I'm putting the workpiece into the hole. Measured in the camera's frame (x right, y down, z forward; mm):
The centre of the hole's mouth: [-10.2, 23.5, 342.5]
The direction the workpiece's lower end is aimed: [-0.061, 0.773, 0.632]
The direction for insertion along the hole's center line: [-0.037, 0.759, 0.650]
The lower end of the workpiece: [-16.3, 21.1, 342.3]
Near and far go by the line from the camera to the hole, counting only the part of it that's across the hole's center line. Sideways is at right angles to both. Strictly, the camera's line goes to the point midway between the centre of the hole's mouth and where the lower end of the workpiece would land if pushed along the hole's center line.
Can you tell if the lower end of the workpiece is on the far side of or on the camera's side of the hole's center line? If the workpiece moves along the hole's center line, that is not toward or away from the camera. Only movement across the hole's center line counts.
Far side
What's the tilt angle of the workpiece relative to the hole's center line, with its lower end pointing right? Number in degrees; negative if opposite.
-1.4
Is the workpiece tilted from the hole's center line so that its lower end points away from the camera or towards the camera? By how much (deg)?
Towards, 1.2°
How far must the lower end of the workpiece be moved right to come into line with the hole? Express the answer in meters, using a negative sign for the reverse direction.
0.0061
